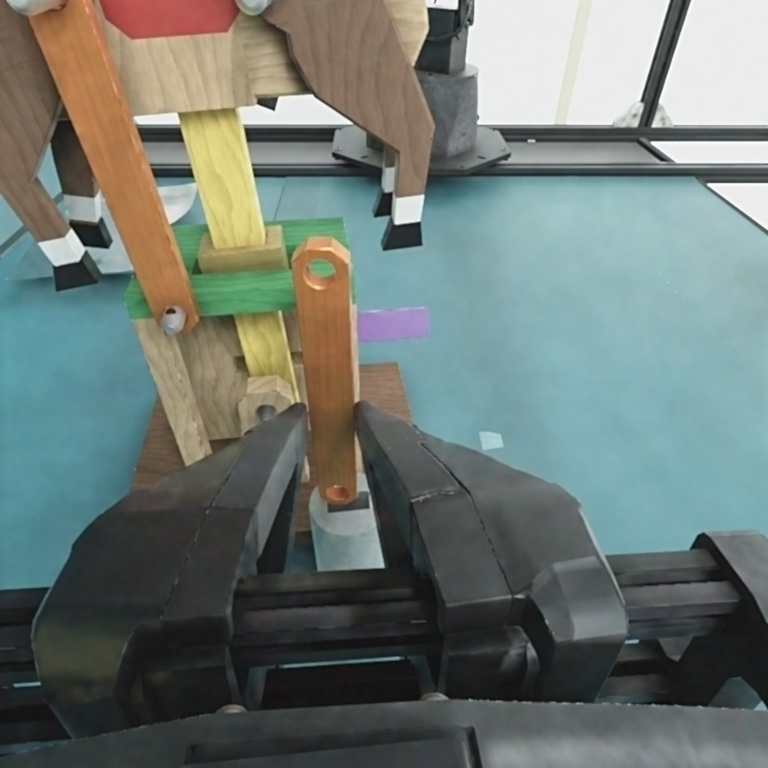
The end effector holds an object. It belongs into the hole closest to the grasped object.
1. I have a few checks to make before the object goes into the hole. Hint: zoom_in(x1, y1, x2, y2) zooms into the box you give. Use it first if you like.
zoom_in(300, 370, 450, 520)
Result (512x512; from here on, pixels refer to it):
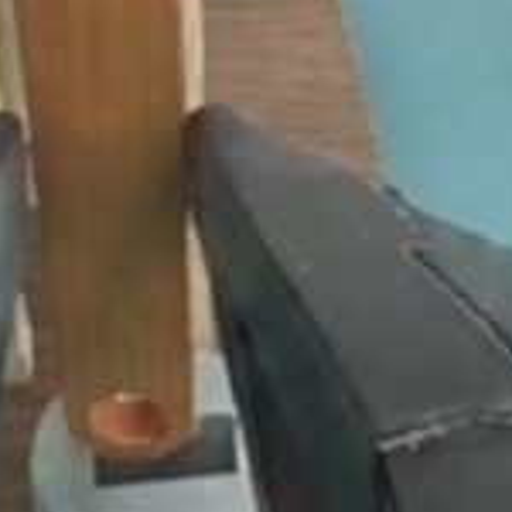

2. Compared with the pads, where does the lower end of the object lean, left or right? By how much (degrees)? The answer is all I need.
Right, 1°

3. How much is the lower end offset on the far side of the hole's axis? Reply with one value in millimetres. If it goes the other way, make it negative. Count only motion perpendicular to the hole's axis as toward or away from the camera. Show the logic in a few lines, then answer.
Lower end at [134, 436], hole at [163, 449]
Gap along the axis ≈ 3.2 mm
Pushed straight in, it lands at [136, 454]
Its miss has a component of 2.1 px towards the camera
Scale that way ≈ 7.39 px/mm
Offset = 2.1 / 7.39 = 0.3 mm
=> -0.3

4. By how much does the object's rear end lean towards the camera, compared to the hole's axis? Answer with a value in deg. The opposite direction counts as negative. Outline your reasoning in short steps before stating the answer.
If it were straight, the object would be seen about 37° from end-on
It's seen about 36° from end-on
Its rear end leans 37 - 36 = 1° towards the camera, so its lower end points away from the camera
=> +1

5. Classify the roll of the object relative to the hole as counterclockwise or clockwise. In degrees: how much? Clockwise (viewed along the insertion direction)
Clockwise, 8°

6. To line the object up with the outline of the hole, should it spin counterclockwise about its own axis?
Yes

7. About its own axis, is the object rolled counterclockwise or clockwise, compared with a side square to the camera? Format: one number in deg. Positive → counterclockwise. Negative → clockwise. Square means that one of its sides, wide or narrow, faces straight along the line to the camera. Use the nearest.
-8

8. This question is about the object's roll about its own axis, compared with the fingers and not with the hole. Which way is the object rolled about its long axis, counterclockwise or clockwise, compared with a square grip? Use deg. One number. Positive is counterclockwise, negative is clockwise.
-5

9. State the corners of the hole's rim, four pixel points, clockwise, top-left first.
[87, 426], [233, 411], [241, 473], [90, 489]

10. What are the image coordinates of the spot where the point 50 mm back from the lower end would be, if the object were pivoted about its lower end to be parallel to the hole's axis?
[107, 103]
